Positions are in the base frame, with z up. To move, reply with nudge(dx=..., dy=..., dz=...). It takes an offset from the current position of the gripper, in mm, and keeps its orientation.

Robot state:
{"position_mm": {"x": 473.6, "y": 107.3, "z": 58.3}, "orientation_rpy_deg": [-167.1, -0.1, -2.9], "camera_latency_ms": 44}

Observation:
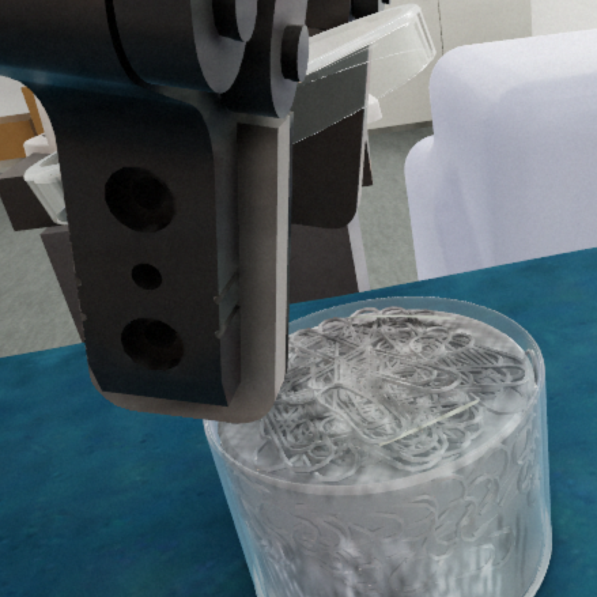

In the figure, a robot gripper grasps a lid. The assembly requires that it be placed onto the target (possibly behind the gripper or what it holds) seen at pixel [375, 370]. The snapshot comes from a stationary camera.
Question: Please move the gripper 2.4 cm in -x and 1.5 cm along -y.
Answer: nudge(dx=-24.0, dy=-15.0, dz=0.0)

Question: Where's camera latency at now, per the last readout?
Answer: 44 ms
